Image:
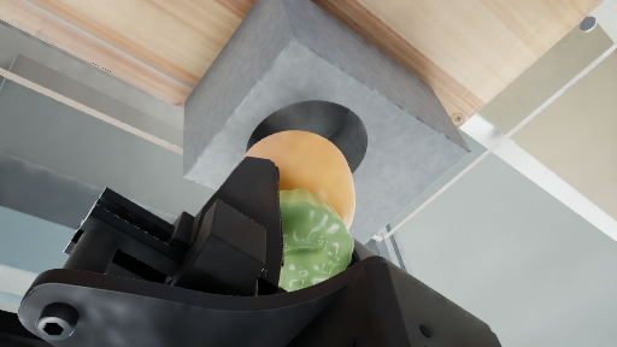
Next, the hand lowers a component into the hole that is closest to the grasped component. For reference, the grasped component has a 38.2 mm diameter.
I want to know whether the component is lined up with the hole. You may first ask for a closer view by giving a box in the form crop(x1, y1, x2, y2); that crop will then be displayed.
crop(120, 17, 450, 347)
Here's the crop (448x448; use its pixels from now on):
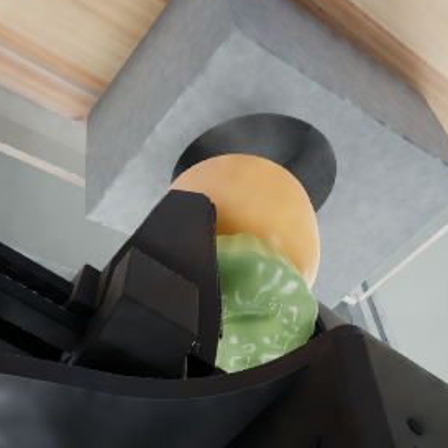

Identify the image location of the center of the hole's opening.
[255, 183]

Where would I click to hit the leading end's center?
[236, 222]

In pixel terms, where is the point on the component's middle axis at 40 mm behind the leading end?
[238, 324]

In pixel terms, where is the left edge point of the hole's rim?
[173, 203]

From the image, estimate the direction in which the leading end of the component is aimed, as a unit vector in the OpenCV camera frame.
[-0.03, -0.48, 0.88]

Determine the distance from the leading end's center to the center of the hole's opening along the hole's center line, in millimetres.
14 mm

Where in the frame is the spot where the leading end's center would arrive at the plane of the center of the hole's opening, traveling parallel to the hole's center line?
[228, 184]

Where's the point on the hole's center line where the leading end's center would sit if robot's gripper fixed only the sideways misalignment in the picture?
[265, 221]

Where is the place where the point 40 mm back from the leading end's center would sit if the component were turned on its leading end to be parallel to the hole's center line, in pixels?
[265, 358]

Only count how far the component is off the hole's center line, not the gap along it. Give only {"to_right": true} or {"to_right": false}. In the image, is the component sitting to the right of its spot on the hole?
{"to_right": false}

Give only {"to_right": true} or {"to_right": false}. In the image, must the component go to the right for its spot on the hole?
{"to_right": true}

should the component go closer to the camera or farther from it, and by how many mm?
farther from the camera, 2 mm

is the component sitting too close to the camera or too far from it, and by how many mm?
too close to the camera, 2 mm

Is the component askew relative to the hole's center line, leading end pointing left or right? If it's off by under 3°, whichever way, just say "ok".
Right

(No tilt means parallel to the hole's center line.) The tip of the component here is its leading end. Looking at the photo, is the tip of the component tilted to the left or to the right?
To the right.

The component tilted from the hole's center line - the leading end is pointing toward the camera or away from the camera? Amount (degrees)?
Away, 16°

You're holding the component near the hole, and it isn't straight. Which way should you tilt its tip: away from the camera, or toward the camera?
toward
